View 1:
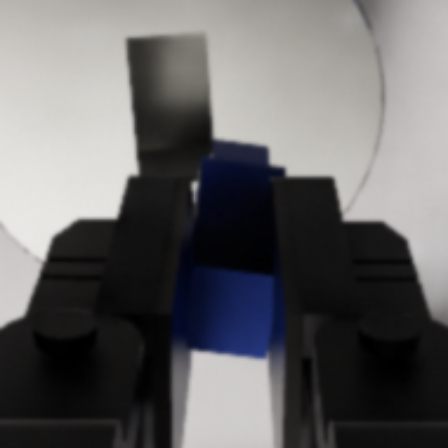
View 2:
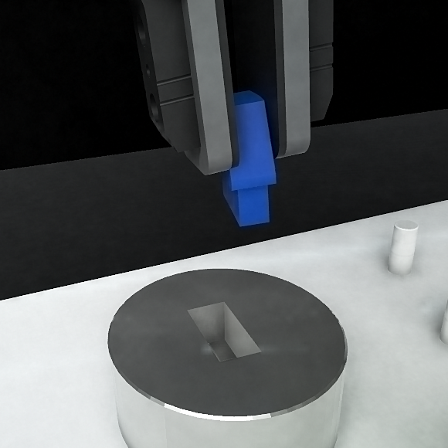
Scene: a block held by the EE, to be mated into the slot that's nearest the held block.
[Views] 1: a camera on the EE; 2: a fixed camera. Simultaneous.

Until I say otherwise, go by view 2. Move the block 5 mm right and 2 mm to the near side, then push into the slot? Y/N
No. That move goes the wrong way. Tilt the block's rear end 3.9° right, pivoting on its leading end. Twist it 12.2° counterclockwise, as seen from its rear end. Shift the block 5 mm left and 2 mm to the near side. Then slide it straight in.

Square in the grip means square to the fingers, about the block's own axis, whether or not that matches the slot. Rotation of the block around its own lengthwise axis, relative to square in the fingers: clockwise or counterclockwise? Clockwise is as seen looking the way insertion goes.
clockwise
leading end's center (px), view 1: (229, 213)
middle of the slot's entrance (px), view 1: (172, 110)
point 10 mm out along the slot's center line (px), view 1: (174, 137)
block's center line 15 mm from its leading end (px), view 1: (229, 267)
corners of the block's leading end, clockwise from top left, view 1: (213, 138), (268, 146), (245, 284), (192, 277)
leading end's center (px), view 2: (244, 207)
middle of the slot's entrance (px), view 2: (222, 329)
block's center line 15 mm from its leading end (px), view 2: (240, 147)
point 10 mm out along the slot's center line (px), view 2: (221, 298)
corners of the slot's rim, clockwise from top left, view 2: (187, 310), (224, 301), (261, 351), (219, 362)
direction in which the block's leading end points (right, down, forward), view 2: [0.18, 0.88, 0.44]
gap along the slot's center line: 35 mm
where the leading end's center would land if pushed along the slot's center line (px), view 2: (243, 325)
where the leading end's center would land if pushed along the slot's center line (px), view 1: (214, 109)

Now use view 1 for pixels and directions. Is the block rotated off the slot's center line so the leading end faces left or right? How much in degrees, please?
3.3° right

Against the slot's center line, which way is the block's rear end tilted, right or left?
left
